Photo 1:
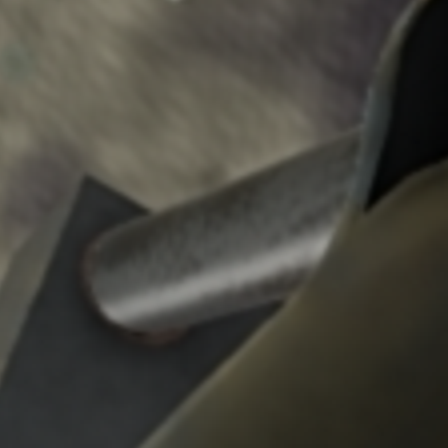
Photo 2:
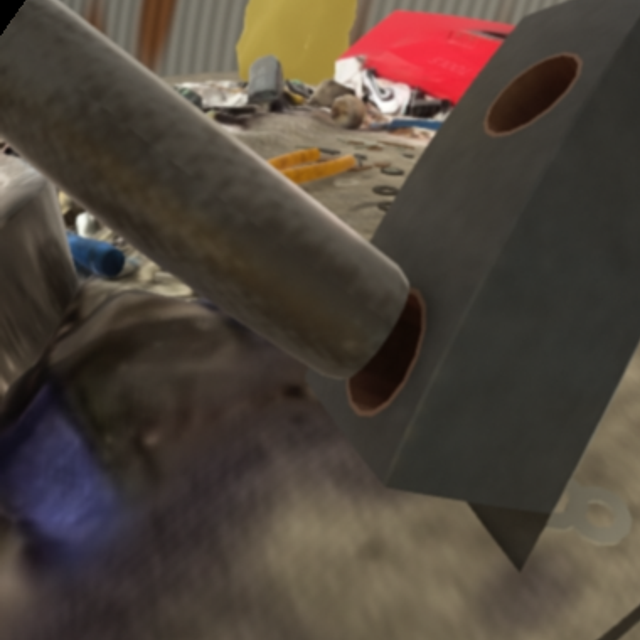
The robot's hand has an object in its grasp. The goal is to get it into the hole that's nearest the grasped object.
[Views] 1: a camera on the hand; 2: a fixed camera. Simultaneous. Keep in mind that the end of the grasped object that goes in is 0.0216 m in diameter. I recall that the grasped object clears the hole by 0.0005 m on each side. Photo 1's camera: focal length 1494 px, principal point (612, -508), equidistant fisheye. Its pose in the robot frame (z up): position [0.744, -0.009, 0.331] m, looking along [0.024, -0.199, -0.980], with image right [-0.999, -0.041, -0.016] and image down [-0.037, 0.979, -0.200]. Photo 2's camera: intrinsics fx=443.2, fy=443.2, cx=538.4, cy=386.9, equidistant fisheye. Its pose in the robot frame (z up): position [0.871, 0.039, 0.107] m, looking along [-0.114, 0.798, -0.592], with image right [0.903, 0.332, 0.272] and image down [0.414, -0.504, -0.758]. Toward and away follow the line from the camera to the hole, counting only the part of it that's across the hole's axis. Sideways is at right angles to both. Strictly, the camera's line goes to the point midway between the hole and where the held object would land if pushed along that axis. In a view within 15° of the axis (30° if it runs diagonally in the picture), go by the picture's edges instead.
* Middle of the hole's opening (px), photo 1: (141, 284)
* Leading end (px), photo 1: (136, 280)
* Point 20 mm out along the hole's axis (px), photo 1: (184, 246)
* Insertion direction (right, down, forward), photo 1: [-0.60, 0.71, 0.38]
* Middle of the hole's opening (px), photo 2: (381, 349)
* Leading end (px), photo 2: (371, 327)
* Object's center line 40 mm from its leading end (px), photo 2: (179, 188)
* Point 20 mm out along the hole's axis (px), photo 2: (283, 306)
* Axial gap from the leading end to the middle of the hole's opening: 4.9 mm
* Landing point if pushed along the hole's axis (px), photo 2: (394, 338)
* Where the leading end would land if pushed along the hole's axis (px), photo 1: (126, 289)
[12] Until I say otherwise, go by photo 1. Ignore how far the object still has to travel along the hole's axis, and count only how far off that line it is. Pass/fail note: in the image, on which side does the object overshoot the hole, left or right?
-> Left
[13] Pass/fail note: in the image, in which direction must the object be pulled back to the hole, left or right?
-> Right
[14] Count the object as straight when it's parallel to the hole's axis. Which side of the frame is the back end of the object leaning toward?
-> Right
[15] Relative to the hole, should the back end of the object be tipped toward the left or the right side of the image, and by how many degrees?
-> Toward the left side, 11 degrees
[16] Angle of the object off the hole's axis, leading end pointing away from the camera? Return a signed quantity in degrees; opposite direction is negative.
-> 5
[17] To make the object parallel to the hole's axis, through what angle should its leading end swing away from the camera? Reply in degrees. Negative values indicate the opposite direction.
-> -5
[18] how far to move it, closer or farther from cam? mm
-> farther, 3.6 mm
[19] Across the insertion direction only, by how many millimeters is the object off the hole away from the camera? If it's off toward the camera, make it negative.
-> -3.6 mm
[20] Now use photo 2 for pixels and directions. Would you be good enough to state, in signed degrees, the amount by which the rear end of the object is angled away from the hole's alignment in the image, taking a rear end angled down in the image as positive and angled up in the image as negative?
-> -10°
